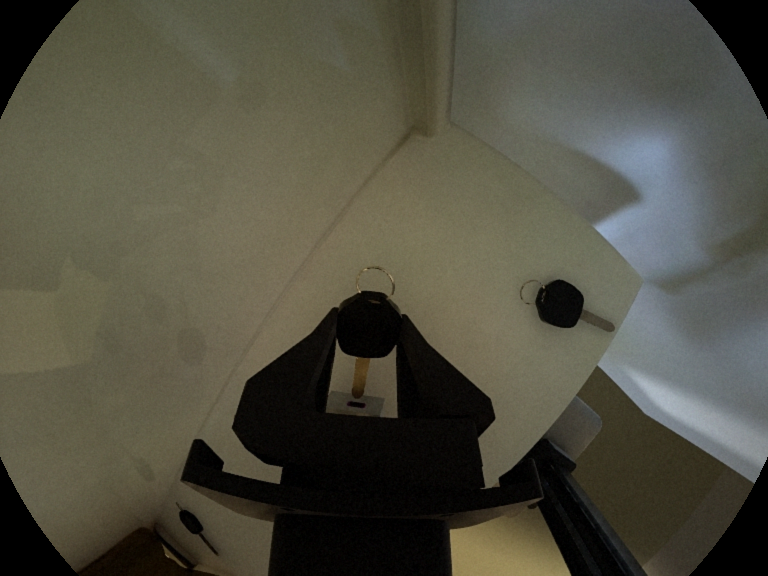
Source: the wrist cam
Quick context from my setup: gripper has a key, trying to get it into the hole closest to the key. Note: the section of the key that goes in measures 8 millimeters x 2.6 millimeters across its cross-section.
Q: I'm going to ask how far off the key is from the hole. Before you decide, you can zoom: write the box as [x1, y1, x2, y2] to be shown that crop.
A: [300, 360, 400, 460]
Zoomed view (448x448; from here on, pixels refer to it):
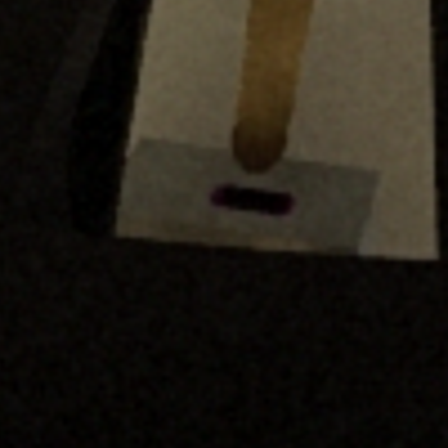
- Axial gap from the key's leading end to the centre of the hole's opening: 3.9 mm
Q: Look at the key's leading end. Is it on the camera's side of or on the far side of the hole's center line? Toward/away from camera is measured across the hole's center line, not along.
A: Far side
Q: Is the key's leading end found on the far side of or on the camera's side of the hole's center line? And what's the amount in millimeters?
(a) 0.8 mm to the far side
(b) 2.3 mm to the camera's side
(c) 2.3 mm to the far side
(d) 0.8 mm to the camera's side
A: c
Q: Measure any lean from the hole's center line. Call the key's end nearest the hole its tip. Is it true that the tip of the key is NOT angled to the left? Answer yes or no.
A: no
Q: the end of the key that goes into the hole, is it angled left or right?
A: left
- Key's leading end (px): (254, 169)
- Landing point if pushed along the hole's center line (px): (254, 190)
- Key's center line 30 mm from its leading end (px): (278, 21)
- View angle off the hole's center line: 51°
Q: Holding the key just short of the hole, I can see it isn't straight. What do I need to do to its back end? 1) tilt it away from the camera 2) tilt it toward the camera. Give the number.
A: 1
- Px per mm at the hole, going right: 7.0
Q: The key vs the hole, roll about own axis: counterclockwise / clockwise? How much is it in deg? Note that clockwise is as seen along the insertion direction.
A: Unclear from this view: somewhere between 3° counterclockwise and 34° counterclockwise. A closer look or another angle would help.
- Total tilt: 14°
